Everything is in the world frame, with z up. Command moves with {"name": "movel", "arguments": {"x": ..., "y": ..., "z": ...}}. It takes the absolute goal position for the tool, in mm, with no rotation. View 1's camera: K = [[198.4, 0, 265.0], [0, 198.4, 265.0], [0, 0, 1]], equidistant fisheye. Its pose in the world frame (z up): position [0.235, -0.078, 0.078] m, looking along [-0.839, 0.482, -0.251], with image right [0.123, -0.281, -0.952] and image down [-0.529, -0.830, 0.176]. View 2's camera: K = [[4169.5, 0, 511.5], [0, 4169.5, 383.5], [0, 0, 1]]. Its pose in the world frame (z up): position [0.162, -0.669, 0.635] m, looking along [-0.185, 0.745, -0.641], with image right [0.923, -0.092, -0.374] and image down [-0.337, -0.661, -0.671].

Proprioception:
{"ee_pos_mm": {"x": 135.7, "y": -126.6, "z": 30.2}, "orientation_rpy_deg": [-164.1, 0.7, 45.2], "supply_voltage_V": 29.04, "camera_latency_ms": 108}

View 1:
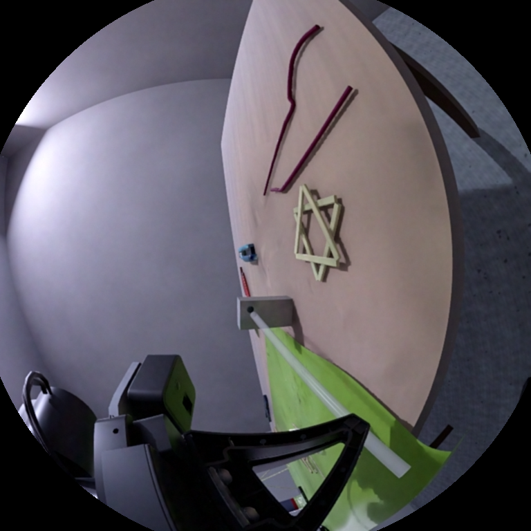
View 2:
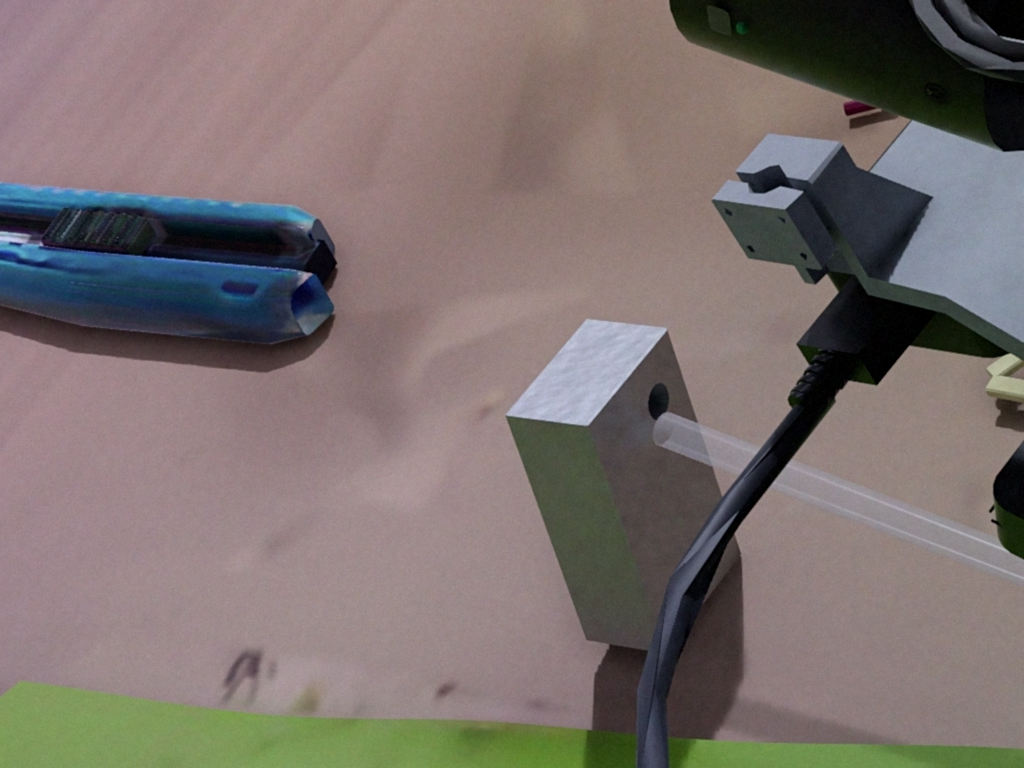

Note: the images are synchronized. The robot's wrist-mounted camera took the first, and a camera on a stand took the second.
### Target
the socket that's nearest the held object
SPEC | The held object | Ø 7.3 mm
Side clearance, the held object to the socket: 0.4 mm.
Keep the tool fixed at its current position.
{"name": "movel", "arguments": {"x": 135.7, "y": -126.6, "z": 30.2}}
